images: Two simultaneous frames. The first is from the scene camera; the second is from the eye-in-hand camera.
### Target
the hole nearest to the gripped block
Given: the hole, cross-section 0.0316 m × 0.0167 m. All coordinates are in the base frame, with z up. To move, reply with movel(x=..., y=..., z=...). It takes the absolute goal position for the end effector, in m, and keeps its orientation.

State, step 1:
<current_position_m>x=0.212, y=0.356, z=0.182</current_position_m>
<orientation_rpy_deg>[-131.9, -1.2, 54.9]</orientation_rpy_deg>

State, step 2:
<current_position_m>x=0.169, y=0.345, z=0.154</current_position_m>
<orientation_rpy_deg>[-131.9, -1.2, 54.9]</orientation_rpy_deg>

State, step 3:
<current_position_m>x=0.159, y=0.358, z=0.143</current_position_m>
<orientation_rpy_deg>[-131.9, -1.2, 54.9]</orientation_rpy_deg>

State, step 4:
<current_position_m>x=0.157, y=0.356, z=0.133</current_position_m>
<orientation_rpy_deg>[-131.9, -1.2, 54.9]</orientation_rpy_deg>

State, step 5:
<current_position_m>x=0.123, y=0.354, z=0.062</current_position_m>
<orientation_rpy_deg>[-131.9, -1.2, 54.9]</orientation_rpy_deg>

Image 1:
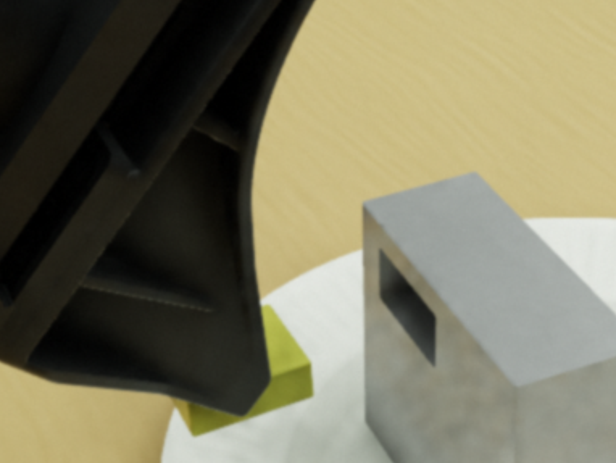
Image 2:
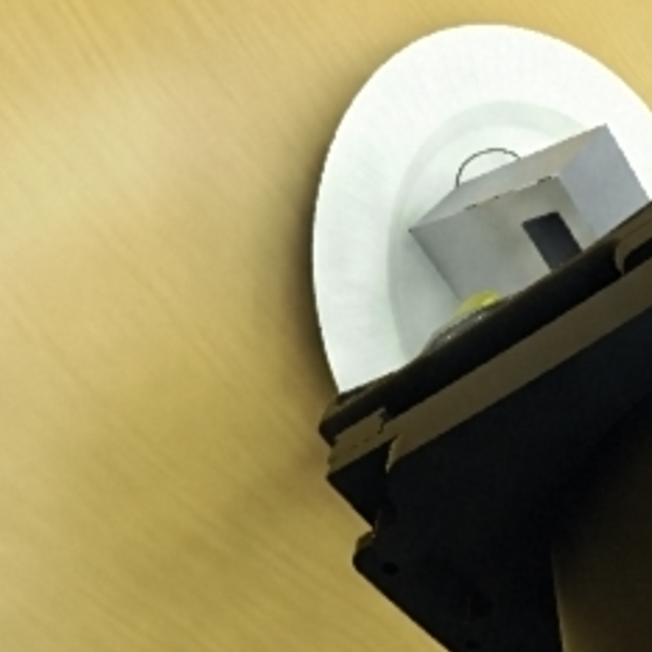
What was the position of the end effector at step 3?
x=0.159, y=0.358, z=0.143
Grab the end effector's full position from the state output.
x=0.123, y=0.354, z=0.062
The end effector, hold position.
movel(x=0.123, y=0.354, z=0.062)
